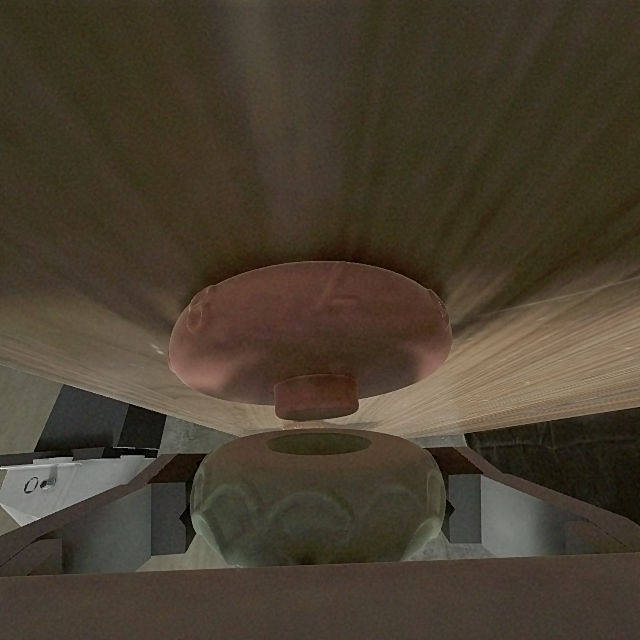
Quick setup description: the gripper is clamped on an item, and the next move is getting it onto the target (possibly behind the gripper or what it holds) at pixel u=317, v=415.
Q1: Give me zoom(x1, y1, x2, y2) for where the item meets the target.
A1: zoom(120, 300, 450, 630)
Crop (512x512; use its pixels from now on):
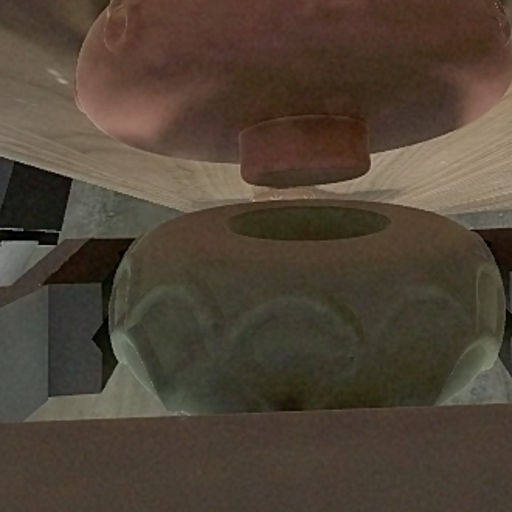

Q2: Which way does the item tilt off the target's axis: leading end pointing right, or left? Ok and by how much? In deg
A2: Right, 3°

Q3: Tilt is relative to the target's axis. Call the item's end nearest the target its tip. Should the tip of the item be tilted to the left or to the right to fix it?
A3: The tip should be tilted to the left.

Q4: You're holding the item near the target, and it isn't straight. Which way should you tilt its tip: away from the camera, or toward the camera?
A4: away

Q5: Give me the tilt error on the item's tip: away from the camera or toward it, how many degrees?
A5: Toward the camera, 13°
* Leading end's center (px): (307, 219)
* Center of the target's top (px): (306, 178)
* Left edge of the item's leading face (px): (147, 221)
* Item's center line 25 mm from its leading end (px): (308, 373)
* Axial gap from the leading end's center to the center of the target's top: 7 mm
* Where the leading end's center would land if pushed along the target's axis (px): (305, 181)
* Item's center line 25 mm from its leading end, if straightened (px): (317, 388)
